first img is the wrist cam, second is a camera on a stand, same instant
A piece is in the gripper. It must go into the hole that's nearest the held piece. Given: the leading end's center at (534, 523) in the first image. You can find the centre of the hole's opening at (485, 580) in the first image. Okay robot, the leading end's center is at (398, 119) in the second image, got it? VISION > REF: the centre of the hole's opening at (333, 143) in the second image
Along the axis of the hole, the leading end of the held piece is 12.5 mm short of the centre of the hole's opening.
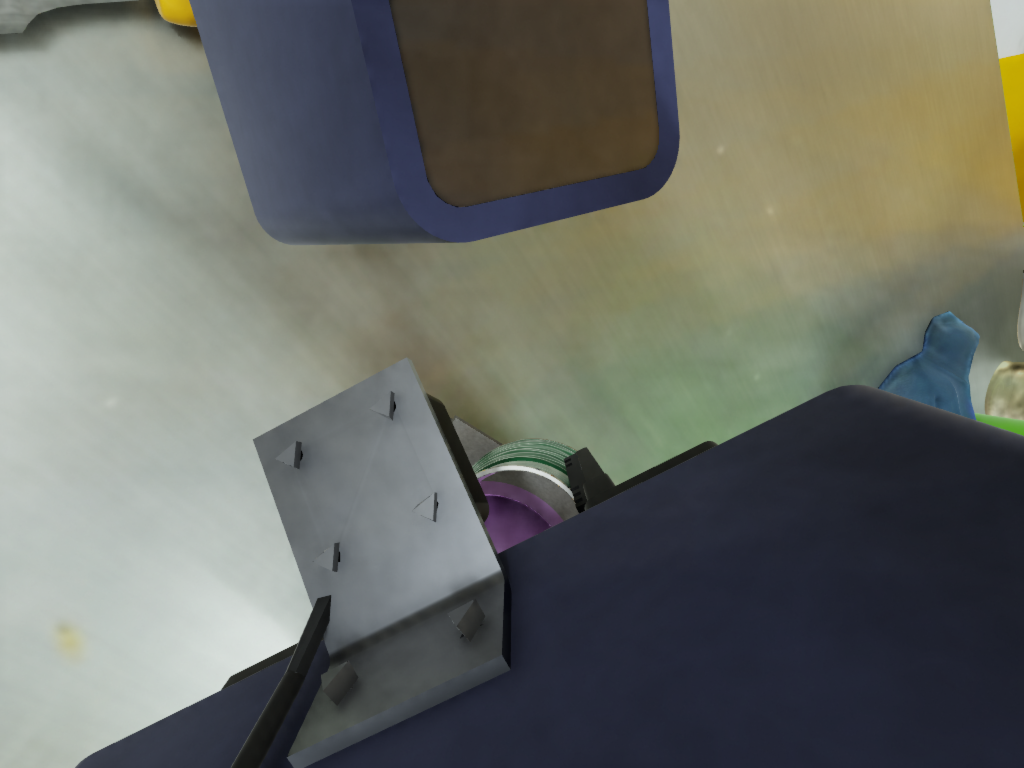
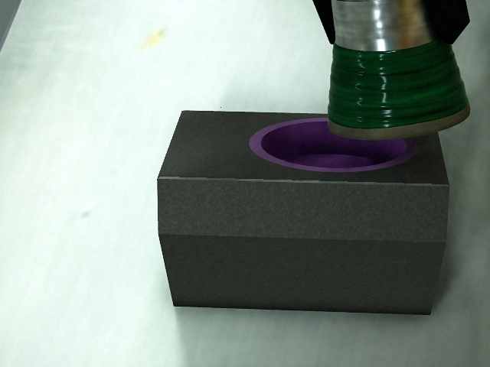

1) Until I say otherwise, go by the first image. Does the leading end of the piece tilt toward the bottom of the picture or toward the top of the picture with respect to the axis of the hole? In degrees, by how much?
Up, 5.9°

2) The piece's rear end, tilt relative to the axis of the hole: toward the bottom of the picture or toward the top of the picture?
Down

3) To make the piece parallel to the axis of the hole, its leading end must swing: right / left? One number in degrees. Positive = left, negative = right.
6.1

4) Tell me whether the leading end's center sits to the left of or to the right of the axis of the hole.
Right

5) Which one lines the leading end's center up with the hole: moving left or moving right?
Left

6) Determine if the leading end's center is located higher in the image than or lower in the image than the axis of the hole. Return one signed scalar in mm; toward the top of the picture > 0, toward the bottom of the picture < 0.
19.9

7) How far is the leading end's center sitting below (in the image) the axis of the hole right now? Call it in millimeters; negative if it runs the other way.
-19.9

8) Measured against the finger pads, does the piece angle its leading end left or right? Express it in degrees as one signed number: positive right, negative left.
-0.8

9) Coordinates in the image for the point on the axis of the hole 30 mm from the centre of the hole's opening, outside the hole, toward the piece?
(478, 590)

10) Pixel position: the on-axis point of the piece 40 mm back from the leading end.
(520, 540)

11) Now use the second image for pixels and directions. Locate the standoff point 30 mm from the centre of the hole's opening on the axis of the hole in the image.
(335, 73)

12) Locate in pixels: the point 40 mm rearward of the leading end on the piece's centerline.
(388, 22)

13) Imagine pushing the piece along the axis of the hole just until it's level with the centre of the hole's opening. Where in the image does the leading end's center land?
(397, 148)

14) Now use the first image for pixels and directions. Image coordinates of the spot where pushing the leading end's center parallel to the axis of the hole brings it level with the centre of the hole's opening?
(534, 522)

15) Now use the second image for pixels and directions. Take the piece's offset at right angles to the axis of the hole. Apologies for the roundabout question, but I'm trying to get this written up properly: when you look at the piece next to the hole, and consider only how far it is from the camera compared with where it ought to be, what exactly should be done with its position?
Move it farther from the camera

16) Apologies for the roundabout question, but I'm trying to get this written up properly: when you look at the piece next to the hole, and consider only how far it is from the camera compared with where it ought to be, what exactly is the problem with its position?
It's too close to the camera
